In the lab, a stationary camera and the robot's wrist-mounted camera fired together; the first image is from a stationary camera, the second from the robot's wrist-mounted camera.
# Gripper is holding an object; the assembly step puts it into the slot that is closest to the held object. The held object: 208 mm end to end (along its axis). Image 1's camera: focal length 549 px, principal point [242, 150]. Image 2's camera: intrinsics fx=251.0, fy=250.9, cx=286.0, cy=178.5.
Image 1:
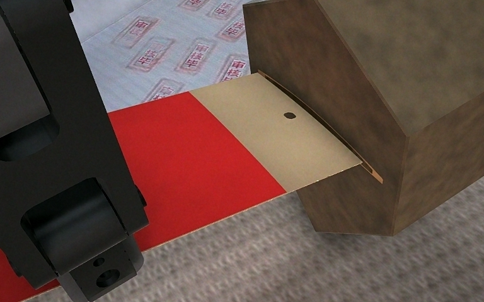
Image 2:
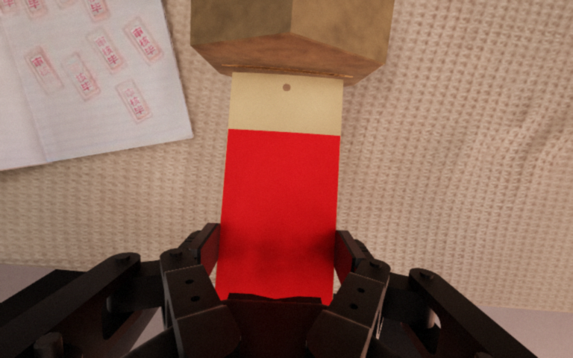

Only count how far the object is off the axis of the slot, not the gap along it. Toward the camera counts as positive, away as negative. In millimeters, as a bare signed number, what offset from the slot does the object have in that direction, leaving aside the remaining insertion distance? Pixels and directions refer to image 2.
5
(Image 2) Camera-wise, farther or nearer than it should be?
Nearer
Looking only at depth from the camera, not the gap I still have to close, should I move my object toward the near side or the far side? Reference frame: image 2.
Toward the far side.
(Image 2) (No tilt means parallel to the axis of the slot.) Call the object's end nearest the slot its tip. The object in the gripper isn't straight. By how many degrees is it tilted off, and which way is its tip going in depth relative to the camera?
14.1°, tip away from the camera
